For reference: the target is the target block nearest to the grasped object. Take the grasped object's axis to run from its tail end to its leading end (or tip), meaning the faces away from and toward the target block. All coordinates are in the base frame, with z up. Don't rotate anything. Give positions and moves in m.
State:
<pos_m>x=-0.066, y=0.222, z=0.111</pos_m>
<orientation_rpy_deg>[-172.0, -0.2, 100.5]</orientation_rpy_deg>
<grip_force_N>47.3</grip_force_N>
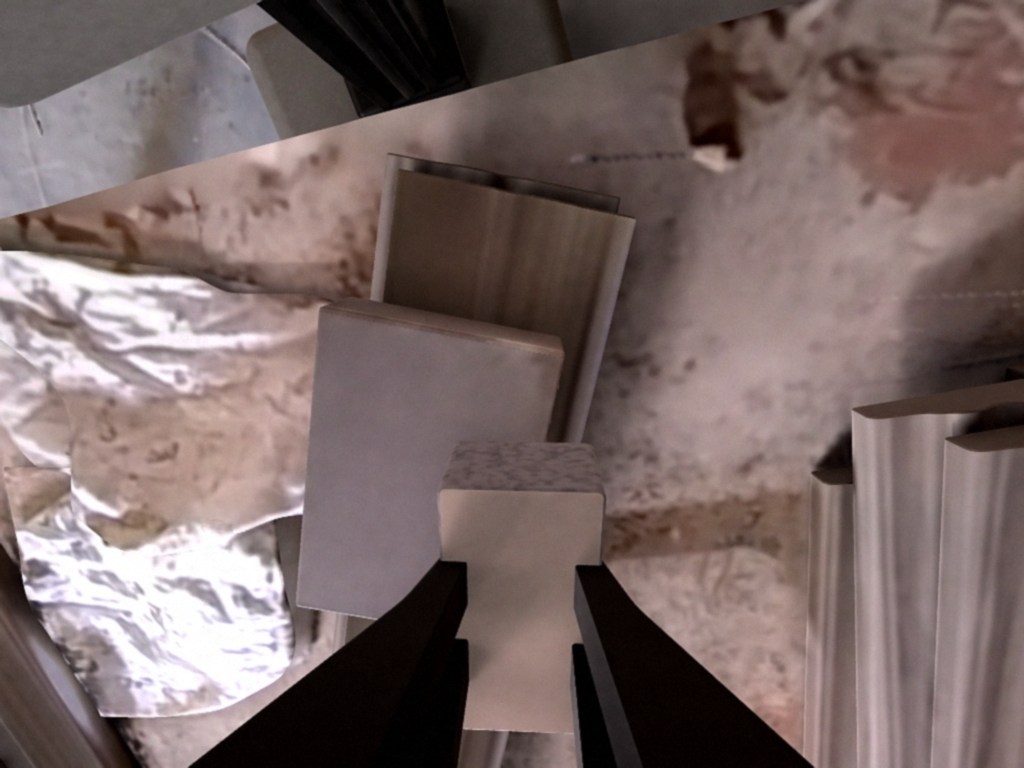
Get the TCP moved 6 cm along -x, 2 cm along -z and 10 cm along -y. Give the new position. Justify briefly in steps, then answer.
Now at x=-0.066, y=0.222, z=0.111
Move by x=-0.060, y=-0.100, z=-0.020
x: -0.066 - 0.060 = -0.126
y: 0.222 - 0.100 = 0.122
z: 0.111 - 0.020 = 0.091
So: x=-0.126, y=0.122, z=0.091
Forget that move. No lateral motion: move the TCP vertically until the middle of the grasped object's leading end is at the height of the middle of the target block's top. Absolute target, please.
x=-0.066, y=0.222, z=0.078
